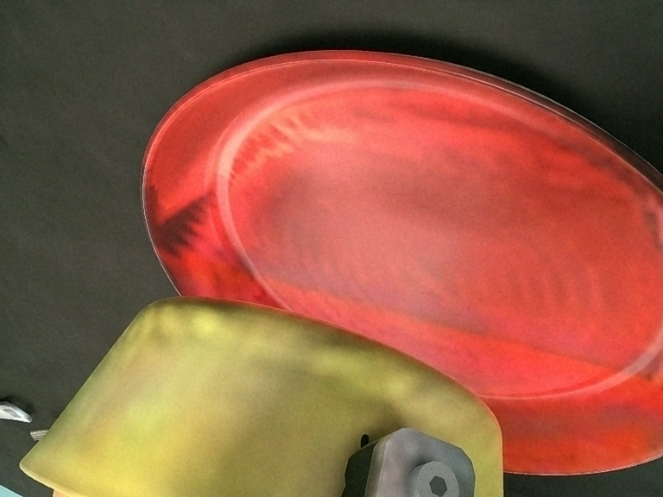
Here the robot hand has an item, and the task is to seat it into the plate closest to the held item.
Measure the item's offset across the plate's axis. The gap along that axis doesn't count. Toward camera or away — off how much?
18.2 mm toward the camera.
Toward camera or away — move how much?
18.2 mm away from the camera.
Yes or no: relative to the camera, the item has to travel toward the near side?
No
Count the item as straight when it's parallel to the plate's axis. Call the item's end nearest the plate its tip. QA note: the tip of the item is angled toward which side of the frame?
Left
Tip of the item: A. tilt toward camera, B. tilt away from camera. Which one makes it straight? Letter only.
B
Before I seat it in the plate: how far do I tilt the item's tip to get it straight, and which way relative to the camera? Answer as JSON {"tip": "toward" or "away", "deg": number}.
{"tip": "away", "deg": 16}
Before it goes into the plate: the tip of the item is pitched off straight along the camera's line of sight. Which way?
Toward the lens
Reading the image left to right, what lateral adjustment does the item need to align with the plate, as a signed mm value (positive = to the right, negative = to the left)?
+16.3 mm
